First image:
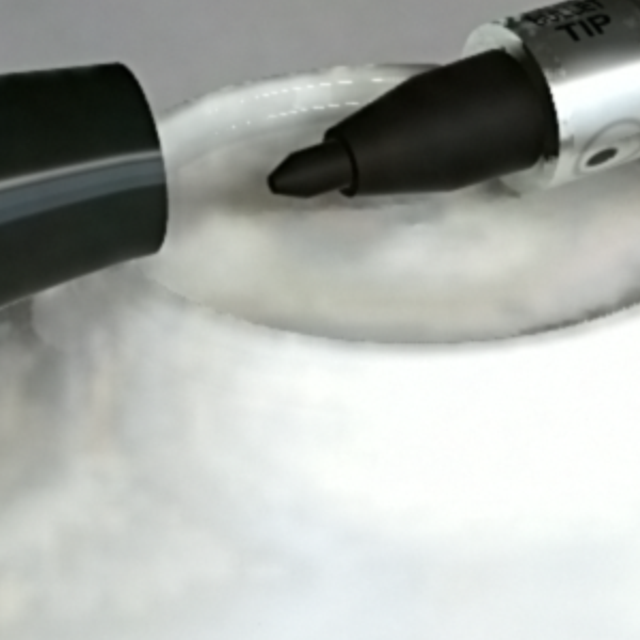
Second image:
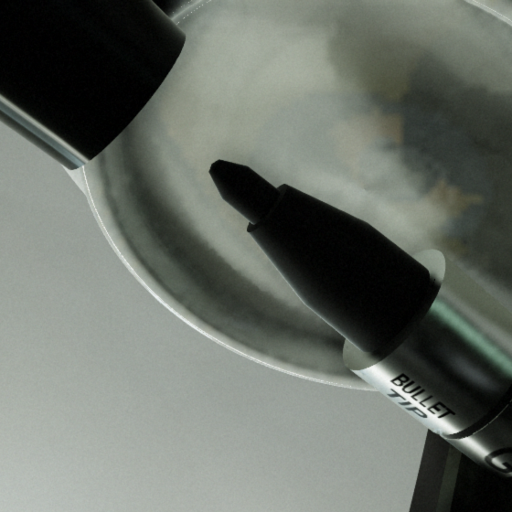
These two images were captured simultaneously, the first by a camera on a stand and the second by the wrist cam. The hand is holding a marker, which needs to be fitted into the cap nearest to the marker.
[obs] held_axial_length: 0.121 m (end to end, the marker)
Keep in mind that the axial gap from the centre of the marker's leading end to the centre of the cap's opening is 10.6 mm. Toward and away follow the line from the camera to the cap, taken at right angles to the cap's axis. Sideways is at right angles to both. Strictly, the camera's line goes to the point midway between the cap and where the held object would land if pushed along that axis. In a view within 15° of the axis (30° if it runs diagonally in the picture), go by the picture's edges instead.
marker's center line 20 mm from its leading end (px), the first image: (472,121)
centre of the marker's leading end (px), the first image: (268,185)
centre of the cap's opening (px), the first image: (133,159)
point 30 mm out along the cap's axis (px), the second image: (363,296)
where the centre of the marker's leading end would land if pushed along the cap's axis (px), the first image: (145,209)

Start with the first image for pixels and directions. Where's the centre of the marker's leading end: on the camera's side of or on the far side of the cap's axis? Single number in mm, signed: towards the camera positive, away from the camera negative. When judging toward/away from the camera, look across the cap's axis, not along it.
0.5
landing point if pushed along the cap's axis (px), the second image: (122,89)
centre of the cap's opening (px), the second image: (125,99)
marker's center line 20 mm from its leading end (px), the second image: (365,287)

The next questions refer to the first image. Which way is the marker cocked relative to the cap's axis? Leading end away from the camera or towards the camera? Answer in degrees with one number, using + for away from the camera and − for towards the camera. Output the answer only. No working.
-2.7

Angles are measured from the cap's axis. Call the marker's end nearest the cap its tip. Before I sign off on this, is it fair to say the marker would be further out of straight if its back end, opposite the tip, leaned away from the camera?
Yes
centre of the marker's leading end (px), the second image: (211,163)
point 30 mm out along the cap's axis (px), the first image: (466,100)

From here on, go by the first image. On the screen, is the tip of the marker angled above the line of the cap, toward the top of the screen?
No
